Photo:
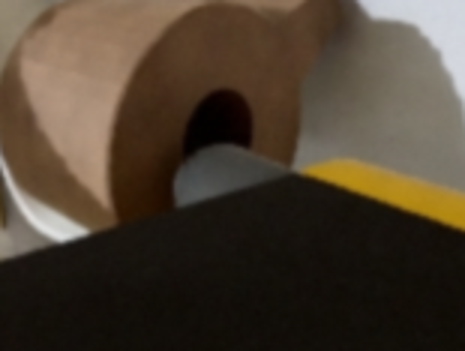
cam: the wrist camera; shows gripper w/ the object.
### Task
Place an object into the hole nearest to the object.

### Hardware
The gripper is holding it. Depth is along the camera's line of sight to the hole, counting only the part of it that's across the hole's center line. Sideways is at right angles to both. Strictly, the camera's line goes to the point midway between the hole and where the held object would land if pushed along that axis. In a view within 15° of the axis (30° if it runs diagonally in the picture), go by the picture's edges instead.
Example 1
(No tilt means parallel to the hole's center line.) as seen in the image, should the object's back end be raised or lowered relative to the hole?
it should be raised.
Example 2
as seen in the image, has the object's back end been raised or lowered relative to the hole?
it's been lowered.
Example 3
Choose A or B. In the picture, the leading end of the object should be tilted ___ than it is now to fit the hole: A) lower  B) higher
A
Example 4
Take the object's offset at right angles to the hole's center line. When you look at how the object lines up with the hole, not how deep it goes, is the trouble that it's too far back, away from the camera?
No
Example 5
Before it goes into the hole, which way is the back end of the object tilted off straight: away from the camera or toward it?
The back end is tilted 12° toward the camera.
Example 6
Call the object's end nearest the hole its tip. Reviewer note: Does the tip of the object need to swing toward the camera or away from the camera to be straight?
The tip needs to swing 12° toward the camera.
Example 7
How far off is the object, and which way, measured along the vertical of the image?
8.6 mm toward the bottom
